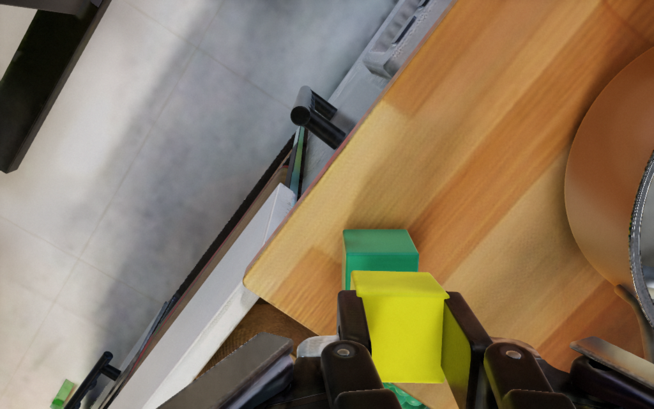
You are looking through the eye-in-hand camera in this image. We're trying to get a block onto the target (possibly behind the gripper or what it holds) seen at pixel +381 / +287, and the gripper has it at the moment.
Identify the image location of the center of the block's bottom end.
(388, 309)
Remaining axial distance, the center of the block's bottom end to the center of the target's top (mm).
17.9 mm
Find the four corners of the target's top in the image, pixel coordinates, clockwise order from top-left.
(346, 253), (419, 253), (415, 318), (345, 319)
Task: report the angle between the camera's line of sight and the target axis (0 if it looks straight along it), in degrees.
27 degrees
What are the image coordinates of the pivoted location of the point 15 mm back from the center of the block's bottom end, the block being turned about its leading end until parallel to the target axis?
(394, 330)
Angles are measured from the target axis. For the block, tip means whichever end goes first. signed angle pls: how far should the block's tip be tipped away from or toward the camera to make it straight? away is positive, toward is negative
-10°
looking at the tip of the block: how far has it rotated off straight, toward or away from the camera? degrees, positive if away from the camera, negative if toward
+10°
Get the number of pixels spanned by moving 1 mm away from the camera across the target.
2.2
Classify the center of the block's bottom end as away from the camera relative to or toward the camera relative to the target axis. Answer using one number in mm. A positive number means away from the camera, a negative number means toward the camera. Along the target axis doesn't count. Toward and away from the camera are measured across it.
0.3
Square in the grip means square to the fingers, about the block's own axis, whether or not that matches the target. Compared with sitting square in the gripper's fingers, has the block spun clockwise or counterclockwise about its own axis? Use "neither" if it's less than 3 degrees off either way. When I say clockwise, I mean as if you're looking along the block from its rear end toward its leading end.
neither
